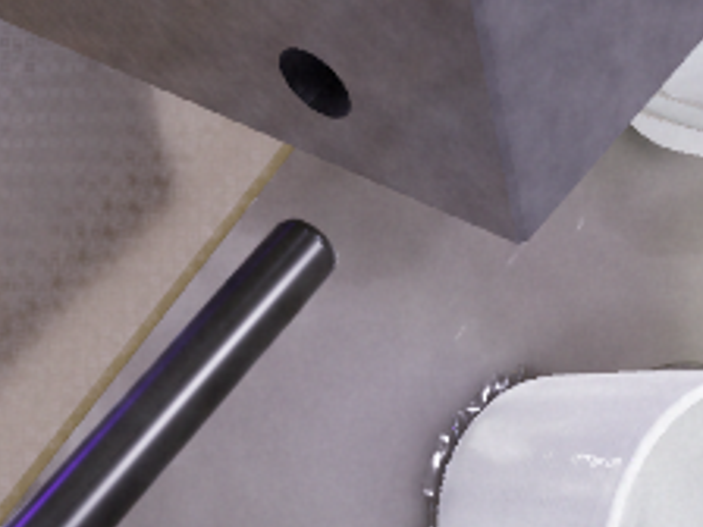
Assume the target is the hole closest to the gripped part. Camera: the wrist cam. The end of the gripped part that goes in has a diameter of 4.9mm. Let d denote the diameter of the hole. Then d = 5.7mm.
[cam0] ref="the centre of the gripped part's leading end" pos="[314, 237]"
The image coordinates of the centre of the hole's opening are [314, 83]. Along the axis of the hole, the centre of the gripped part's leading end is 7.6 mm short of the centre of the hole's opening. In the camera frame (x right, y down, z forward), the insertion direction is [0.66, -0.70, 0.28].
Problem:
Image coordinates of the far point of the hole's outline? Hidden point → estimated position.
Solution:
[300, 100]
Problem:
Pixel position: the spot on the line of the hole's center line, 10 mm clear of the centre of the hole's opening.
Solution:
[212, 190]
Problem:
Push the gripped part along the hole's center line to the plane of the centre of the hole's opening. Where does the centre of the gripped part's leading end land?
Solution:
[390, 155]
